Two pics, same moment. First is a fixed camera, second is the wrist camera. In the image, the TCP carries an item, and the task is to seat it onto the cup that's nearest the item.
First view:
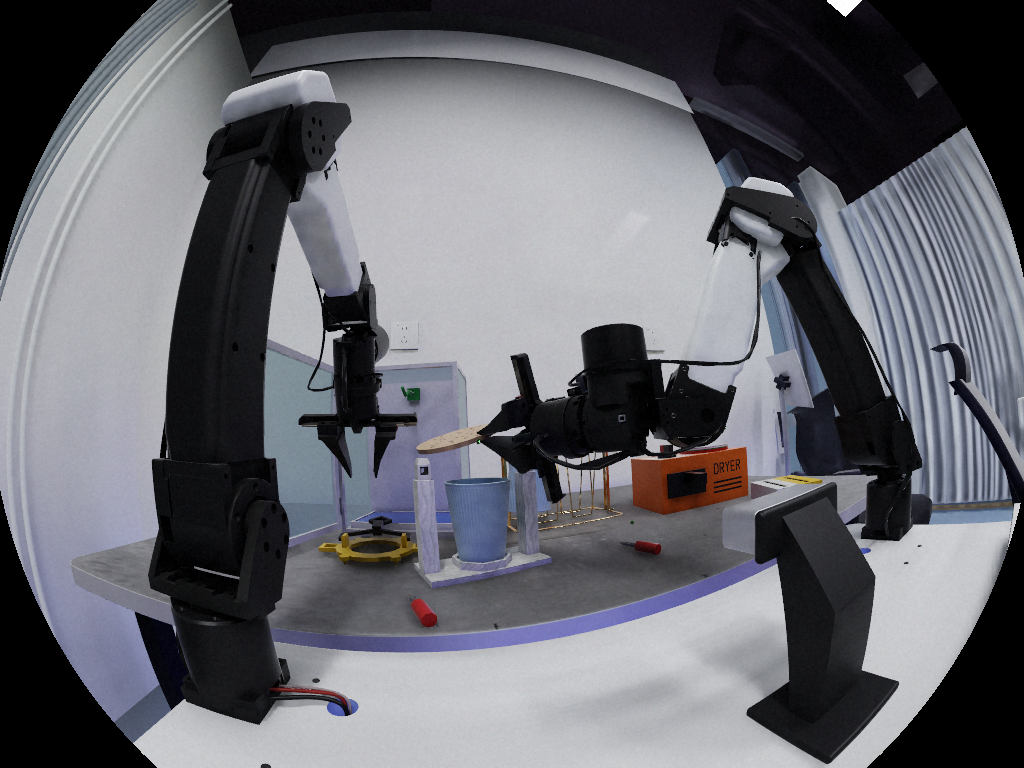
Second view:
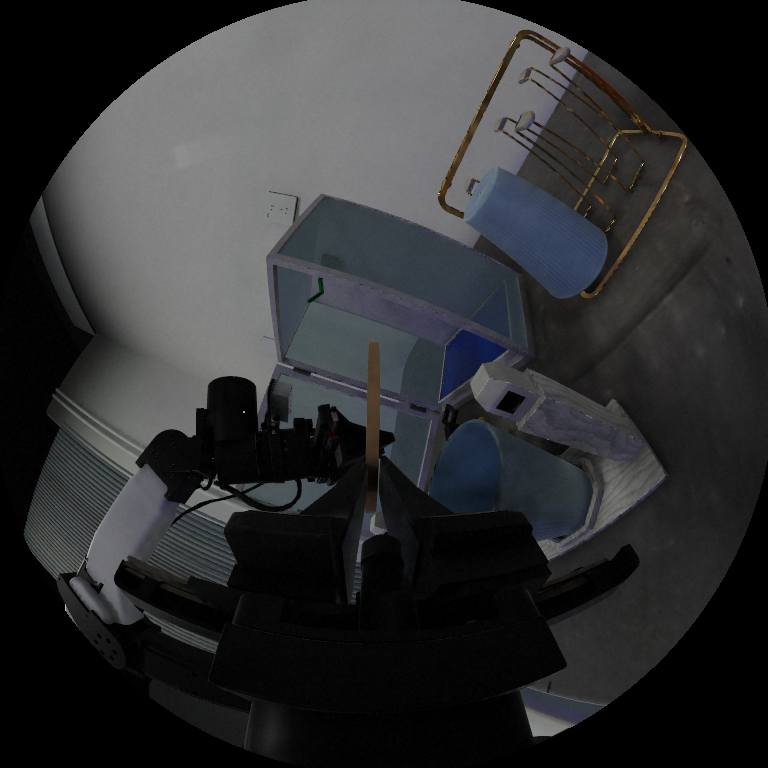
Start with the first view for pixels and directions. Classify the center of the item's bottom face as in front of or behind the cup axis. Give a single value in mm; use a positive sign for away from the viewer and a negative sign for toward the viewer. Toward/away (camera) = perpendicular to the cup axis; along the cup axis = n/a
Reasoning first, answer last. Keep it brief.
The first view: leading end at (457, 440), cup at (477, 480)
The second view: leading end at (375, 426), cup at (457, 484)
Let g be the gap along the axis, d the offset away from the first view's camera, and s the offset to the right in the first view
s ≈ -22.1 mm
In the first view it looks 54.2 mm out along the axis: 1.0 g + 0.09 d = 54.2
In the second view it looks -25.2 mm across the axis (down is positive): -0.96 d - 0.26 s = -25.2
Solving: g = 51.3 mm, d = 32.2 mm
Answer: 32.2
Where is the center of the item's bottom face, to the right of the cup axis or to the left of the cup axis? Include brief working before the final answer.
Leading end at (457, 440), cup at (477, 480)
Gap along the axis ≈ 51.6 mm
Pushed straight on, it lands at (459, 479)
Its miss has a component of 17.2 px to the left
Scale that way ≈ 0.78 px/mm
Offset = 17.2 / 0.78 = 22.1 mm
Answer: Left
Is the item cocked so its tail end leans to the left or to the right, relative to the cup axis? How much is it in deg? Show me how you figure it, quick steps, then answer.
Leading end at (457, 440)
10 mm back along its center line: (455, 433)
If it were straight, that would be at (457, 433)
The difference has a component of 1.7 px to the left
At about 0.75 px/mm, that's 1.7 / 0.75 = 2.3 mm
Its tail end leans asin(2.3 / 10) = 13° that way, so its leading end points to the right
Answer: 13° left
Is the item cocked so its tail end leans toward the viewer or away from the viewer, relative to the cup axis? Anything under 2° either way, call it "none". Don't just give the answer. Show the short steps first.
If it were straight, the item would be seen about 91° from end-on
It's seen about 81° from end-on
Its tail end leans 91 - 81 = 10° toward the viewer, so its leading end points away from the viewer
Answer: Toward
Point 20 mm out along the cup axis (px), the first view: (476, 464)
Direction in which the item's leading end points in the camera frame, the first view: [0.26, 0.96, 0.05]
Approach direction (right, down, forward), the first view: [0.06, 0.98, -0.17]
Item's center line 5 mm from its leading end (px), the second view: (367, 426)
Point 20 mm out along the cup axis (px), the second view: (428, 478)
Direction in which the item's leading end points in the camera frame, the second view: [1.00, 0.03, 0.06]
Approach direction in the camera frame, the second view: [0.94, 0.30, 0.16]
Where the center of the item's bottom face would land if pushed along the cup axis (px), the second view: (444, 446)
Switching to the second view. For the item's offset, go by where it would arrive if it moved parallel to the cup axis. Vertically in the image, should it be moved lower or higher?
Lower
